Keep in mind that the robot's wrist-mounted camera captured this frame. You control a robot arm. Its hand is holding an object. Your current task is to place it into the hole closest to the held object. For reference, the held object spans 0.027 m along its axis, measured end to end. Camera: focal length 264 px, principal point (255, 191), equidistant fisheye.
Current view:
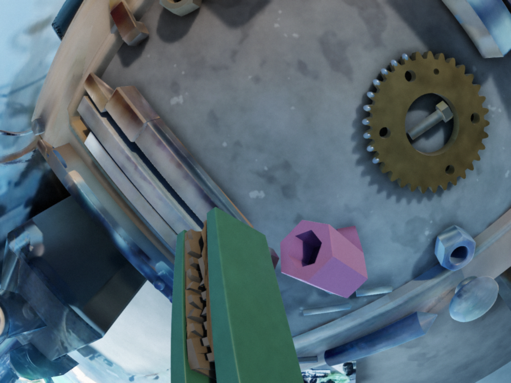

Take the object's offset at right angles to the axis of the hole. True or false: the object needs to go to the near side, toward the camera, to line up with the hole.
True
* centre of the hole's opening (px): (304, 248)
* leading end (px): (268, 261)
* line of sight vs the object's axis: 43 degrees
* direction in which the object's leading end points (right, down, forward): [0.65, 0.46, 0.60]
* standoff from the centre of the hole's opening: 9.1 mm
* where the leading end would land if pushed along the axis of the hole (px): (281, 267)
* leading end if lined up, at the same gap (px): (292, 241)
